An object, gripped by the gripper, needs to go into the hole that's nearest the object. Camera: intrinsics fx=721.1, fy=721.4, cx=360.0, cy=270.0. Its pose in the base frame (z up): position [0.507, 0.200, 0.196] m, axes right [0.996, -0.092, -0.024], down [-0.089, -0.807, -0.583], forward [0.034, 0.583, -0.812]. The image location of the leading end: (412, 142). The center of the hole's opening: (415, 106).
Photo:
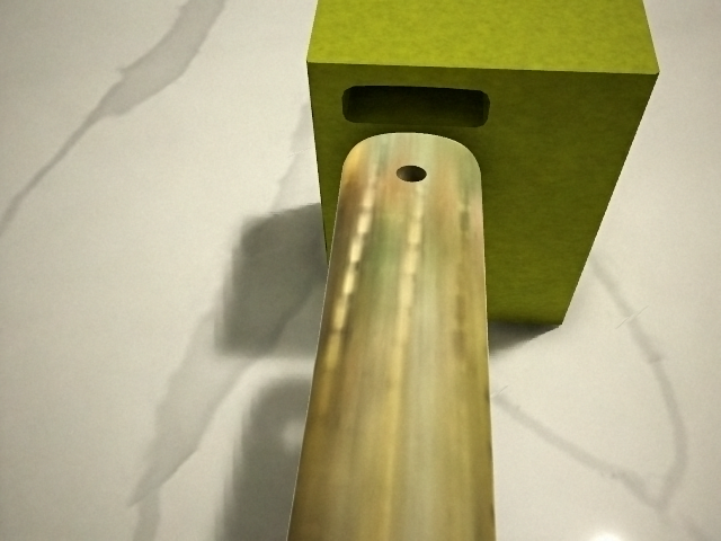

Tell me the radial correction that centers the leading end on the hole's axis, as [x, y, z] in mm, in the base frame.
[0.1, 0.0, 4.3]
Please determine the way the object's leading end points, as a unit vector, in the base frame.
[0.17, 0.96, -0.24]
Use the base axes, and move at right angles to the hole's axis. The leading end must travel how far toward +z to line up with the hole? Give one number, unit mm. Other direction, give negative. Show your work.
Move to the right ≈ 0.1 mm, along [0.98, -0.17, -0.01]
Move further from the camera ≈ -4.3 mm, along [-0.01, 0.00, -1.00]
z: 0.1 × -0.01 + -4.3 × -1.0 = 4.3 mm
Answer: 4.3
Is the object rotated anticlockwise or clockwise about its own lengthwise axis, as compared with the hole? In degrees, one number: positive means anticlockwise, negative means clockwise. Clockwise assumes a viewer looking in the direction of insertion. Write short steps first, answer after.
Across its leading end, its midline runs from (375, 140) to (449, 143)
Matched to the hole, that would run from (375, 140) to (449, 143)
So it's rolled about 0°
Answer: 0
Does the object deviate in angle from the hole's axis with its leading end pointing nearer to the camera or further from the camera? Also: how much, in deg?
further, 14 degrees
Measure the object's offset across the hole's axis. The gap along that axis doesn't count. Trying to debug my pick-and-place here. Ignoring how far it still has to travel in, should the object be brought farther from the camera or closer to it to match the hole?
Closer
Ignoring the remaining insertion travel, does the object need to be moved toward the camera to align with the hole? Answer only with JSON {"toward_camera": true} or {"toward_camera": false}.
{"toward_camera": true}
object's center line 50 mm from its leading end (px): (403, 295)
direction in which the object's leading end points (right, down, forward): [0.09, -0.65, 0.76]
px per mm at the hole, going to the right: 4.5
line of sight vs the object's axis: 30 degrees
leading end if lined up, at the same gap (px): (413, 127)
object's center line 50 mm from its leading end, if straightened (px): (401, 338)
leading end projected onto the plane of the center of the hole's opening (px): (414, 120)
